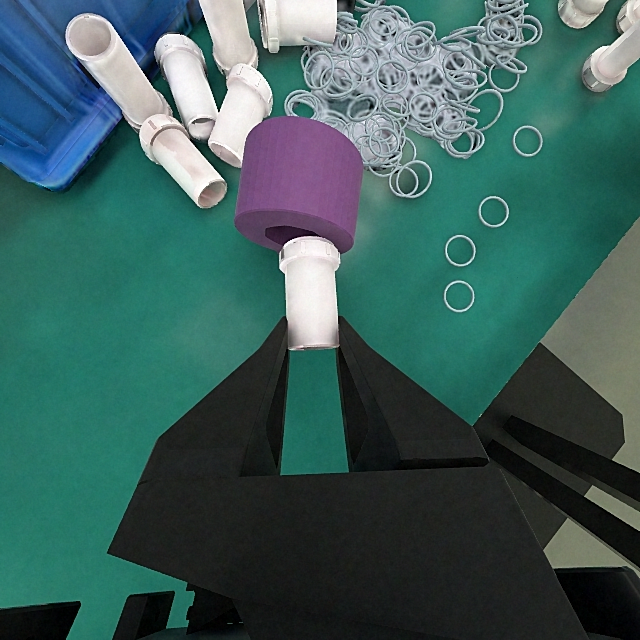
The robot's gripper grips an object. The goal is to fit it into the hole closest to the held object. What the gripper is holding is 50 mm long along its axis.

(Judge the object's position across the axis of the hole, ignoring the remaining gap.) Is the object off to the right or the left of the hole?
It's off to the right.
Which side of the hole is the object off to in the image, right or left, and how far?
Right, 7.4 mm
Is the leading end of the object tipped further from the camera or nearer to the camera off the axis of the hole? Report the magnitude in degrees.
further, 11°
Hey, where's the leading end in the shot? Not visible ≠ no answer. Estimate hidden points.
[308, 249]
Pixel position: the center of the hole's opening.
[295, 239]
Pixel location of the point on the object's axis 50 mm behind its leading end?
[313, 347]
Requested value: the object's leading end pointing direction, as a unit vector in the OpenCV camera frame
[-0.06, -0.98, 0.18]
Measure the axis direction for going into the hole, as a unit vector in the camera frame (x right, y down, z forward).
[0.13, -0.99, 0.02]
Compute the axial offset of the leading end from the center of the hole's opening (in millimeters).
4.1 mm
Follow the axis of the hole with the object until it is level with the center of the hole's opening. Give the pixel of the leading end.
[309, 241]
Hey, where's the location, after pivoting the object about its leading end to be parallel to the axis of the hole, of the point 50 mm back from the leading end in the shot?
[295, 346]
